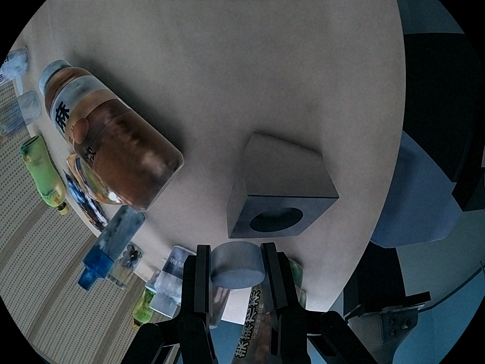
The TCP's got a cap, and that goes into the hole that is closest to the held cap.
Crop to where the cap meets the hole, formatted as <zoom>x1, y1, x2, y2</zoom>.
<zoom>130, 144, 350, 364</zoom>
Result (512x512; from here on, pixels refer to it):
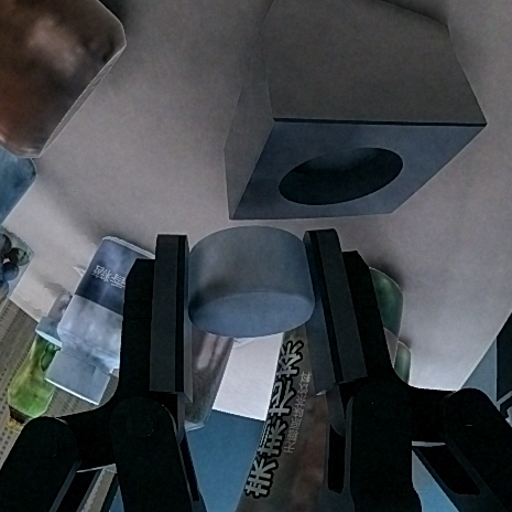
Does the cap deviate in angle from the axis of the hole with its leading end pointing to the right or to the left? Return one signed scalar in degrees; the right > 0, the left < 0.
-1
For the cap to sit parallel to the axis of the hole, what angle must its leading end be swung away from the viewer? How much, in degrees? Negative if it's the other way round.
-15
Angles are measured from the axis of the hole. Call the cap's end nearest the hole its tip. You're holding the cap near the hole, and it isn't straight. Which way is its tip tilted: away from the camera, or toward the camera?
away
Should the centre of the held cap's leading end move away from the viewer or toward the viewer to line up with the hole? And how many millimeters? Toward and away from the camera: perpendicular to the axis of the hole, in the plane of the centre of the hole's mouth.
Toward, 1.6 mm
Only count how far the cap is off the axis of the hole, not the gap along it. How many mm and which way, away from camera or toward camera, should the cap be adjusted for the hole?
1.6 mm toward the camera.
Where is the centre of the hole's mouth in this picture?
x=341, y=179
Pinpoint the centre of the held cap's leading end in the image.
x=247, y=256
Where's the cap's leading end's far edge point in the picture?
x=257, y=281
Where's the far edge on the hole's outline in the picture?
x=339, y=203
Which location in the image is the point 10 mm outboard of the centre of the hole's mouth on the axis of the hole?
x=349, y=214
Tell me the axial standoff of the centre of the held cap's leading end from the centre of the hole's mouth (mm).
16.4 mm
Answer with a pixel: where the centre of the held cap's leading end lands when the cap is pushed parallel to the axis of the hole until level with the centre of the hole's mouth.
x=242, y=197
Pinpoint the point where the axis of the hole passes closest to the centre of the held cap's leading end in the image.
x=354, y=238
